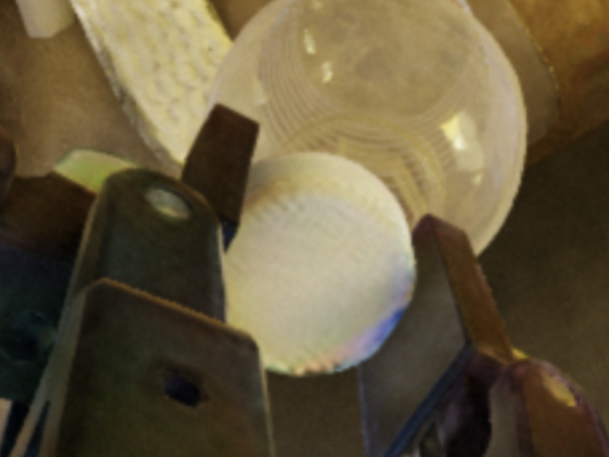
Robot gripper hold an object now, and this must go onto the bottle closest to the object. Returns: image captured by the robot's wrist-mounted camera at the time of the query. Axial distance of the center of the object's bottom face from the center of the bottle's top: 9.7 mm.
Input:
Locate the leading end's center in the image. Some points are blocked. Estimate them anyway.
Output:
(304, 251)
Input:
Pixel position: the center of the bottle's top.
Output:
(347, 228)
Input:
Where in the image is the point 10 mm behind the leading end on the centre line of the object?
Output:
(304, 283)
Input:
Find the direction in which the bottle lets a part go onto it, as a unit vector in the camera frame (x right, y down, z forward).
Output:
[0.06, -0.36, 0.93]
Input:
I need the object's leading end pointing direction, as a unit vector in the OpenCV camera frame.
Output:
[-0.05, -0.38, 0.92]
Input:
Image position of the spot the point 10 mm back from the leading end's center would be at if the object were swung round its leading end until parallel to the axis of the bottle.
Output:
(295, 282)
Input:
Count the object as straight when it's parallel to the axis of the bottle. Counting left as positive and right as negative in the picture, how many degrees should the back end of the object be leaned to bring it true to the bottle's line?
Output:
7°
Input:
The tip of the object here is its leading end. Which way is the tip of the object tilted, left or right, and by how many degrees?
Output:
Left, 7 degrees
